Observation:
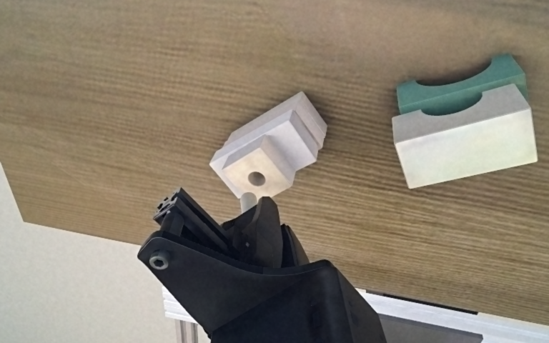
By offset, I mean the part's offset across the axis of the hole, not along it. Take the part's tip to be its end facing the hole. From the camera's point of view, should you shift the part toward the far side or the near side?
The near side

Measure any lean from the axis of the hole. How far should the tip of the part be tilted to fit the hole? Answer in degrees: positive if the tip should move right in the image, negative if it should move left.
+13.0°

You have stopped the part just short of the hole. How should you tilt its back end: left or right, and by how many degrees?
Left, 13.0°

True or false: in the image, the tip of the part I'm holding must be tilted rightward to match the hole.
True

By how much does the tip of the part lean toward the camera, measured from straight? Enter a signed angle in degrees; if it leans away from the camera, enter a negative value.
-18.0°

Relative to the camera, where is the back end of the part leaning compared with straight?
Toward the camera
